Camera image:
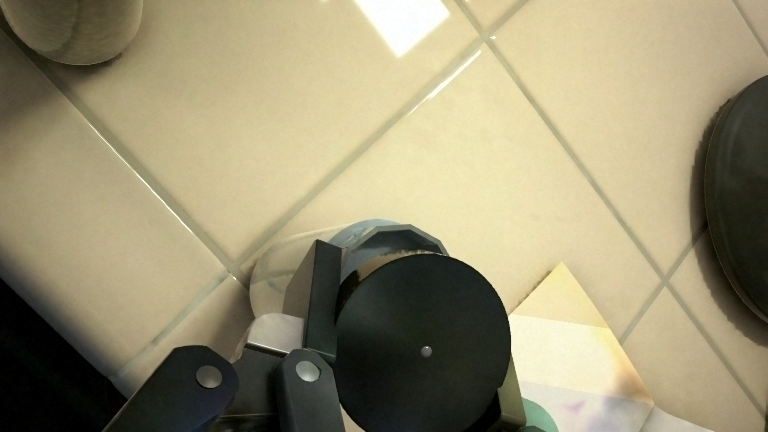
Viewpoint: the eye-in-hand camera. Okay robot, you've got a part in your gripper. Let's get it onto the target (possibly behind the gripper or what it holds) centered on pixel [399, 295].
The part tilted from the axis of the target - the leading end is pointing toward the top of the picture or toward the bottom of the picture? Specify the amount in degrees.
up, 9 degrees

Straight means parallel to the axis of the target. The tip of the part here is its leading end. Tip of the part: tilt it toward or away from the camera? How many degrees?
Toward, 5°

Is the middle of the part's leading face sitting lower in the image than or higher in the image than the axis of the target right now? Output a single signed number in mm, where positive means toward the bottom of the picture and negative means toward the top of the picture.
10.7

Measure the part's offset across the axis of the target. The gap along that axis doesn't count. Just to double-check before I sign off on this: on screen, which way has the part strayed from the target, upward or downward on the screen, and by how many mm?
Downward, 10.7 mm

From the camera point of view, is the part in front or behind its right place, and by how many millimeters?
In front, 2.2 mm

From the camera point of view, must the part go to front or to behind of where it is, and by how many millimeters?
To behind, 2.2 mm

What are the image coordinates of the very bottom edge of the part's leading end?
(392, 429)

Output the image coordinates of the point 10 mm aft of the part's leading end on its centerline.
(422, 349)

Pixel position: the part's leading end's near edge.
(319, 328)

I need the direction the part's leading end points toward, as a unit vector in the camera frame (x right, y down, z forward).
[-0.31, -0.05, 0.95]

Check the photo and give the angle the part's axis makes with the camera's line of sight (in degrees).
24 degrees

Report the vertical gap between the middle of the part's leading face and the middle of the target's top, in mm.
11.5 mm

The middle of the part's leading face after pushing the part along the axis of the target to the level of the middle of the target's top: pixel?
(387, 335)

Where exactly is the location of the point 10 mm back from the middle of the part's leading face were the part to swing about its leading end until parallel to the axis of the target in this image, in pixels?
(426, 342)

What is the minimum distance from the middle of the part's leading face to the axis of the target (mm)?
10.9 mm
